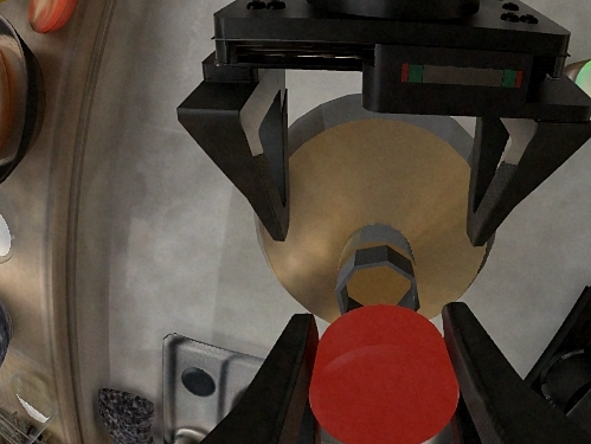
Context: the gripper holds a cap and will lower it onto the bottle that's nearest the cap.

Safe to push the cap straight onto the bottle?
Not yet. Shift the cap 2.5 mm toward the camera. Then slide it straight on.
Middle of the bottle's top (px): (378, 299)
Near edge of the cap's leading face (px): (379, 301)
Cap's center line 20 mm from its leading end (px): (384, 405)
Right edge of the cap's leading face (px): (445, 352)
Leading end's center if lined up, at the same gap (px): (380, 348)
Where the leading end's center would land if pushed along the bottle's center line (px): (379, 306)
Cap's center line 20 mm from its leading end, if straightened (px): (383, 404)
